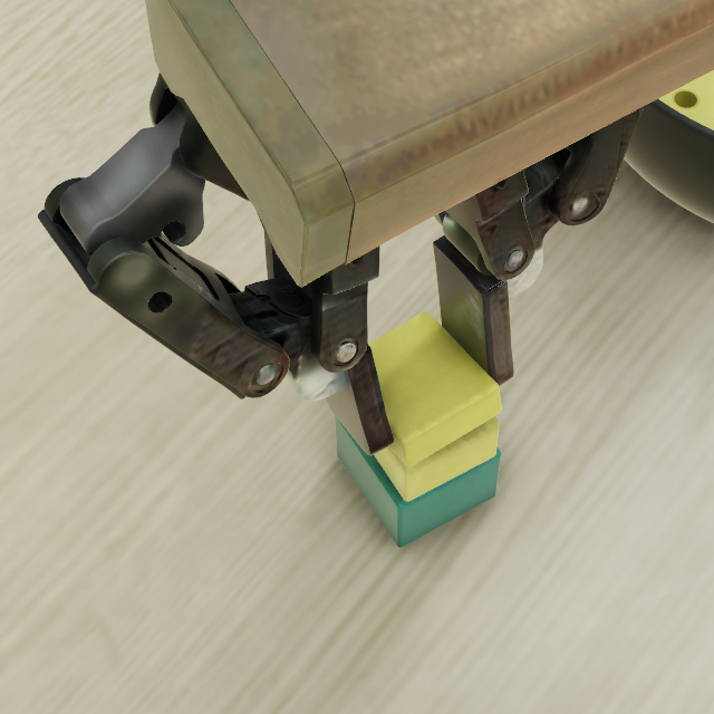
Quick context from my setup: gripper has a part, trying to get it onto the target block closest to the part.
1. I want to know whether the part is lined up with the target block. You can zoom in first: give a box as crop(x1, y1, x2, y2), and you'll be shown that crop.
crop(290, 260, 580, 550)
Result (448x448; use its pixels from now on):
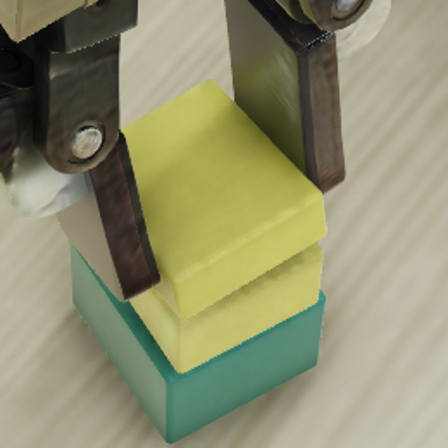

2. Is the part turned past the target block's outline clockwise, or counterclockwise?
counterclockwise

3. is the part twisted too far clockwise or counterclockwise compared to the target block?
counterclockwise

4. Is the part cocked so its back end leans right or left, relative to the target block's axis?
left

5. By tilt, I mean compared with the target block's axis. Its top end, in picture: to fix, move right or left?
right

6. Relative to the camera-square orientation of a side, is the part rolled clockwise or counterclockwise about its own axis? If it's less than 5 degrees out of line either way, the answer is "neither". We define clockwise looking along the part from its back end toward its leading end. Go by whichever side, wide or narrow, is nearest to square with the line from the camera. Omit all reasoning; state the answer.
counterclockwise

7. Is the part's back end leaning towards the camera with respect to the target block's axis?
no

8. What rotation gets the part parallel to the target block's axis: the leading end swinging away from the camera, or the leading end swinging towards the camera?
away

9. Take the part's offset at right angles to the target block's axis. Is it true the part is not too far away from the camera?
Yes

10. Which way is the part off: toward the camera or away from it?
Toward the camera, 4.6 mm.
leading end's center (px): (201, 218)
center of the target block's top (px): (202, 216)
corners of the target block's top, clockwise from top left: (79, 181), (223, 110), (328, 252), (179, 329)
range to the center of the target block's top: 36.9 cm
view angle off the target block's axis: 32 degrees
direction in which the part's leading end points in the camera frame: [0.15, 0.65, 0.74]
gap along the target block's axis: 6.8 mm
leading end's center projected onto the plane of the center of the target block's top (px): (200, 240)
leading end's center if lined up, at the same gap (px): (202, 194)
